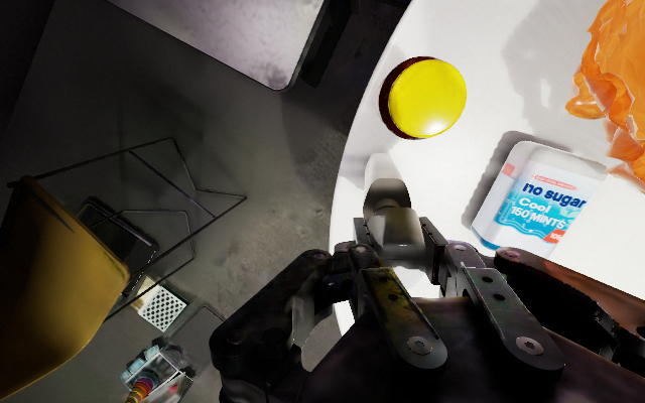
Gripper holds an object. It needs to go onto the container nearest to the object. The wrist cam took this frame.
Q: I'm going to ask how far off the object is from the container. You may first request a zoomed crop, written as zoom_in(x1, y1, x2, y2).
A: zoom_in(310, 180, 450, 320)
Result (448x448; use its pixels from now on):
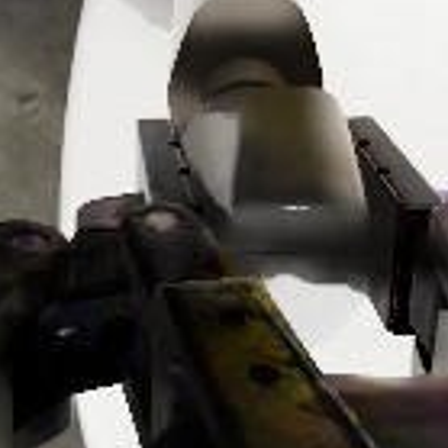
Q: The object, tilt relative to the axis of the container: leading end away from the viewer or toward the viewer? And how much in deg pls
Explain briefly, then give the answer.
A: Leading end at (258, 173)
20 mm back along its center line: (278, 272)
If it were straight, that would be at (269, 230)
The difference has a component of 49.5 px away from the viewer
At about 5.51 px/mm, that's 49.5 / 5.51 = 9.0 mm
Its rear end leans asin(9.0 / 20) = 27° that way, so its leading end points toward the viewer
Answer: 27 deg toward
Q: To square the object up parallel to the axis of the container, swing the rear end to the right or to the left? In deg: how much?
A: 1 deg left
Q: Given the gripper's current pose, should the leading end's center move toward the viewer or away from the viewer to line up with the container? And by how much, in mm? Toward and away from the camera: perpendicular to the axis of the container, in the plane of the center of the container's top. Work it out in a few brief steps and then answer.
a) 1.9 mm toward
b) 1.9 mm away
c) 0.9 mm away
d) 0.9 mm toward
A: Leading end at (258, 173), container at (250, 122)
Gap along the axis ≈ 18.6 mm
Pushed straight on, it lands at (250, 131)
Its miss has a component of 9.0 px away from the viewer
Scale that way ≈ 4.68 px/mm
Offset = 9.0 / 4.68 = 1.9 mm
Answer: a
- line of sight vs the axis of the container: 24 deg
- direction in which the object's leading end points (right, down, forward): [0.01, -0.71, 0.70]
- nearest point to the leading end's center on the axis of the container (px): (258, 163)
